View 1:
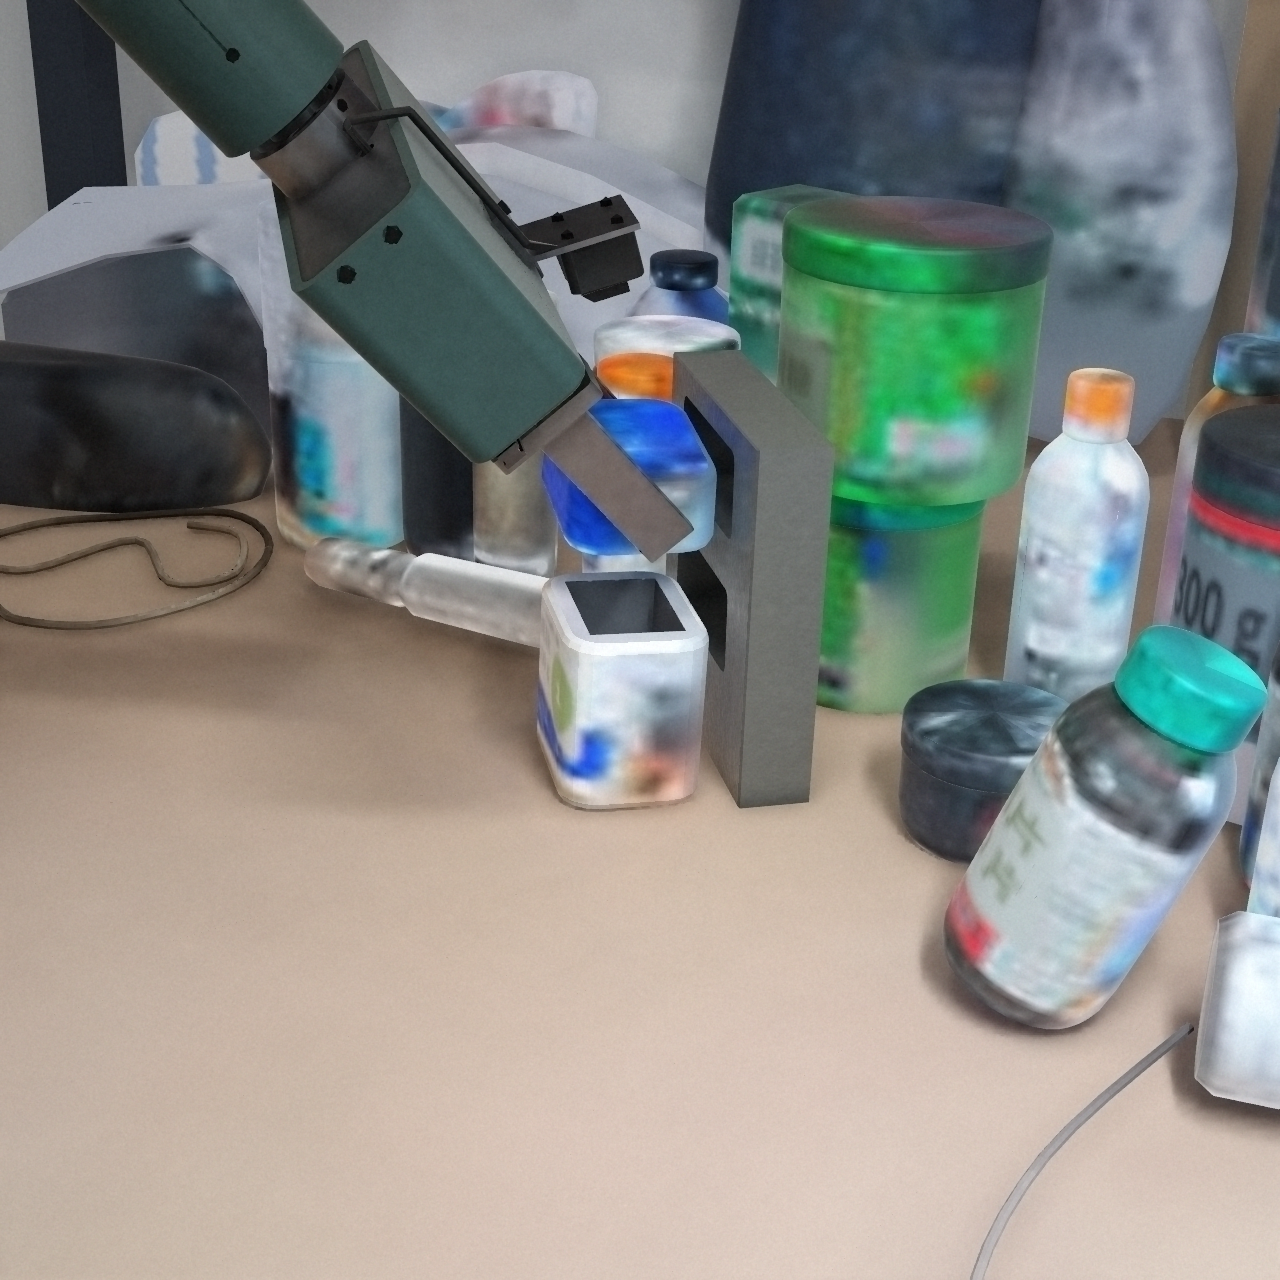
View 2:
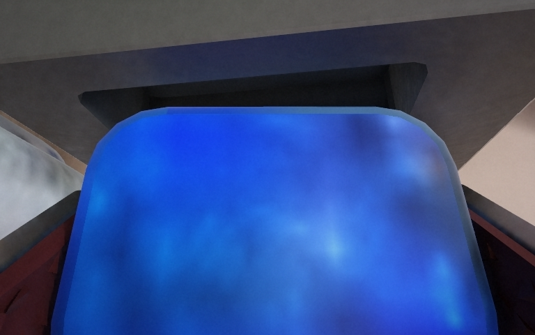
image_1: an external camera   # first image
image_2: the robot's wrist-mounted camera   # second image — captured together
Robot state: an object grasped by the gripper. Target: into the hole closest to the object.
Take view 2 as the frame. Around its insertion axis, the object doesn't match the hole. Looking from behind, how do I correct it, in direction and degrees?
Counter-clockwise by 8°
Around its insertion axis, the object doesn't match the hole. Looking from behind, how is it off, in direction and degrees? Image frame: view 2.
Clockwise by 8°
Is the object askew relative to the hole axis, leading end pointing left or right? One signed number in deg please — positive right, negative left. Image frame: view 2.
0
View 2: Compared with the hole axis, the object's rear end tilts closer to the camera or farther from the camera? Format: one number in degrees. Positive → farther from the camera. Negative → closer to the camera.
+1
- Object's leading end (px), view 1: [699, 471]
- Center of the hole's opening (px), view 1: [706, 465]
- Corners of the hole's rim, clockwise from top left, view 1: [684, 392], [735, 454], [731, 543], [681, 474]
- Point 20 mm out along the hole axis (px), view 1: [649, 468]
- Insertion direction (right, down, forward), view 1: [0.97, -0.07, 0.21]
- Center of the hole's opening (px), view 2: [254, 121]
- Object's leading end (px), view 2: [270, 134]
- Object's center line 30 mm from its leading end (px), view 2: [273, 278]
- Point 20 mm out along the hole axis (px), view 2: [253, 208]
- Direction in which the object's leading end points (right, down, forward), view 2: [-0.01, -0.93, 0.38]
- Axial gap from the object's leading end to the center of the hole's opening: 3.3 mm
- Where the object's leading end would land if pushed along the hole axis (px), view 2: [269, 121]
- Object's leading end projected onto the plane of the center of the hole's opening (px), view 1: [709, 470]
